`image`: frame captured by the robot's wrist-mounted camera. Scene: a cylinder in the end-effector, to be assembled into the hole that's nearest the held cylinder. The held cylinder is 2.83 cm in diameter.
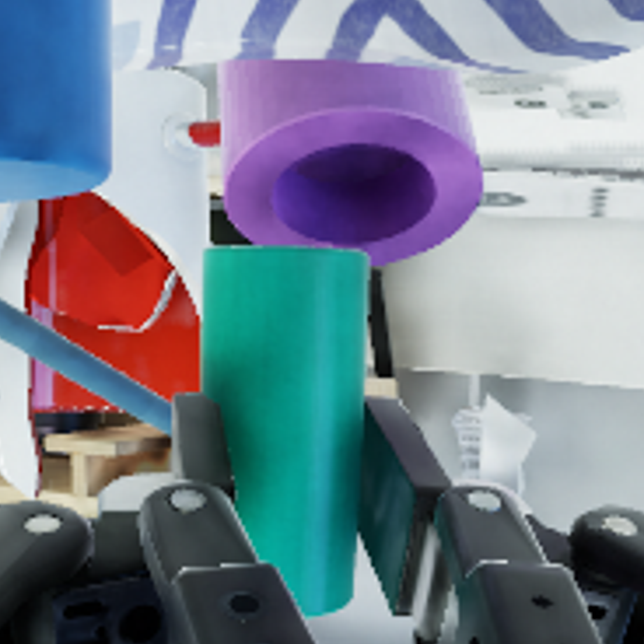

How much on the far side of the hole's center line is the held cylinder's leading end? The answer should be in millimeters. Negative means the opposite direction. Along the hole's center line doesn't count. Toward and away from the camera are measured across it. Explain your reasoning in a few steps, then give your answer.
Leading end at (285, 248), hole at (354, 197)
Gap along the axis ≈ 13.2 mm
Pushed straight in, it lands at (281, 187)
Its miss has a component of 14.2 px closer to the camera
Scale that way ≈ 3.43 px/mm
Offset = 14.2 / 3.43 = 4.1 mm
Answer: -4.1
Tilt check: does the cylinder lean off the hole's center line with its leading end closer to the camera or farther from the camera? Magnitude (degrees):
Closer, 32°
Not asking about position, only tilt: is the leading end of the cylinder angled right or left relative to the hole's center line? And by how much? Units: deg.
Right, 6°
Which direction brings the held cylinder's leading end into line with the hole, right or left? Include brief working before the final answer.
Leading end at (285, 248), hole at (354, 197)
Gap along the axis ≈ 13.2 mm
Pushed straight in, it lands at (281, 187)
Its miss has a component of 71.7 px left
Scale that way ≈ 5.64 px/mm
Offset = 71.7 / 5.64 = 12.7 mm
Answer: Right
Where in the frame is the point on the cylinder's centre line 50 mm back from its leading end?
(277, 537)
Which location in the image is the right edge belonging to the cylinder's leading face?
(369, 251)
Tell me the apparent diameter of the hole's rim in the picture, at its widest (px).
165 px
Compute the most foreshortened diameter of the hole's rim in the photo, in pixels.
100 px
